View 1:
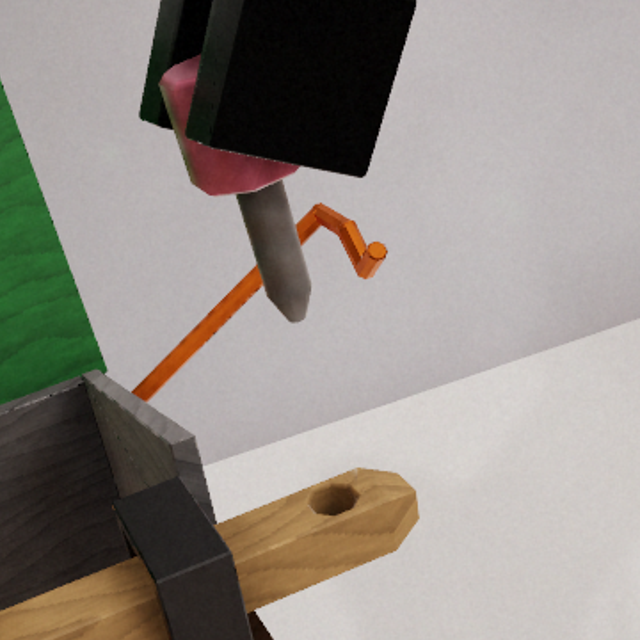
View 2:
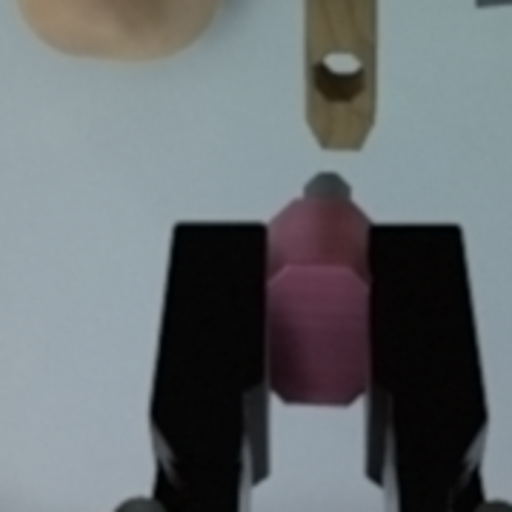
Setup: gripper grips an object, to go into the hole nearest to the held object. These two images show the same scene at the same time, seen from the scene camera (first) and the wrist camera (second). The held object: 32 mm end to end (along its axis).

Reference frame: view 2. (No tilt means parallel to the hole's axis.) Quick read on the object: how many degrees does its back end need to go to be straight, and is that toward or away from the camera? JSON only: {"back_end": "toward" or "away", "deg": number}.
{"back_end": "away", "deg": 5}
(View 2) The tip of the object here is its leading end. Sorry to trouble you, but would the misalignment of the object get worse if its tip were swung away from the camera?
Yes
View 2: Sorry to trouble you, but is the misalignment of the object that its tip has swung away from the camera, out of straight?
Yes
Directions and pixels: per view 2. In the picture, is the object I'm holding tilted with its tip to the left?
Yes
